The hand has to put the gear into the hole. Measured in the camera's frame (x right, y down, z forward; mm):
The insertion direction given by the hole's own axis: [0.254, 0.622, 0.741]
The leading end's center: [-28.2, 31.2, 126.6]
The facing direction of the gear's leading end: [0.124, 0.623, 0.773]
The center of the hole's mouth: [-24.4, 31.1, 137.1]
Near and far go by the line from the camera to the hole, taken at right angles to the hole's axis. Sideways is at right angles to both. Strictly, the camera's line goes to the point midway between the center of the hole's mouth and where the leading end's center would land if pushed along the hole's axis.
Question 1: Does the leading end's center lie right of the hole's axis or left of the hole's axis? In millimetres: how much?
5.9 mm left
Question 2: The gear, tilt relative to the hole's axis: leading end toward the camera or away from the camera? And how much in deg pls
6.0° away
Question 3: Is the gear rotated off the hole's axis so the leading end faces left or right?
left
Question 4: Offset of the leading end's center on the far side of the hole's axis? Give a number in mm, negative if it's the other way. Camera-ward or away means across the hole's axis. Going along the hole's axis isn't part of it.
-3.9
